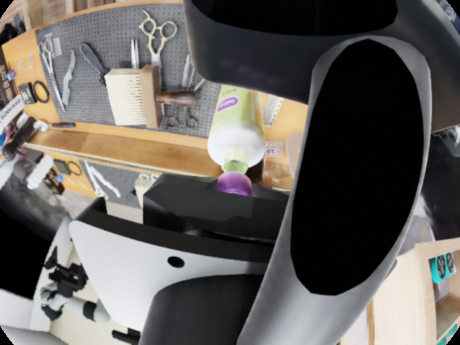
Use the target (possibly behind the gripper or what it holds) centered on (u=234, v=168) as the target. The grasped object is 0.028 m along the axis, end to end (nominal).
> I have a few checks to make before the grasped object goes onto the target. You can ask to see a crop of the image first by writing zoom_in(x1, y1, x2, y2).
zoom_in(180, 130, 280, 230)
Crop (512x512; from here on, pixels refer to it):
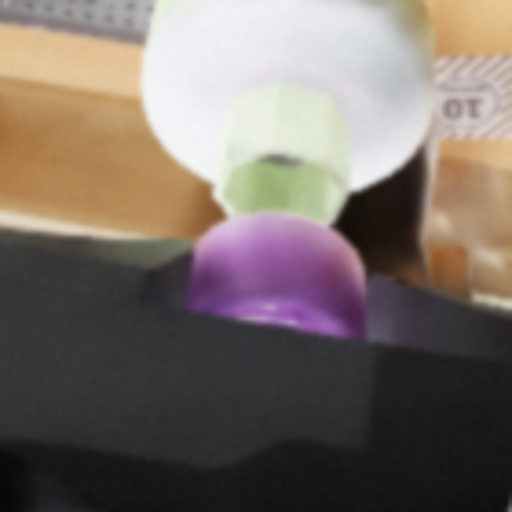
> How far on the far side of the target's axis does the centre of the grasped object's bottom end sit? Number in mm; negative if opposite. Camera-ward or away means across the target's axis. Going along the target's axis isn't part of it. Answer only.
0.5
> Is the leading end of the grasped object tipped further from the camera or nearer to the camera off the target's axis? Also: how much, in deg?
7.4 deg further
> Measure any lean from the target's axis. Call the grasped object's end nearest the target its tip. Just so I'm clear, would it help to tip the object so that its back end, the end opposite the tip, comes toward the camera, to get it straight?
No
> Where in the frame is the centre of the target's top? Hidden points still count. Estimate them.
(280, 194)
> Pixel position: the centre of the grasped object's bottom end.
(274, 275)
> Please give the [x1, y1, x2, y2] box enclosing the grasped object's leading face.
[184, 208, 364, 334]
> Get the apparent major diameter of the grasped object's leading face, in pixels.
180
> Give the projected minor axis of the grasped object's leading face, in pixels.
125
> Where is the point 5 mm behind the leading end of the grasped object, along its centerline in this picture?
(272, 300)
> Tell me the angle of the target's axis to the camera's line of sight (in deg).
48.8
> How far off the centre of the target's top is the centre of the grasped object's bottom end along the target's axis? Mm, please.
15.9 mm
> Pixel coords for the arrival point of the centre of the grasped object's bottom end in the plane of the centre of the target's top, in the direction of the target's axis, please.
(280, 196)
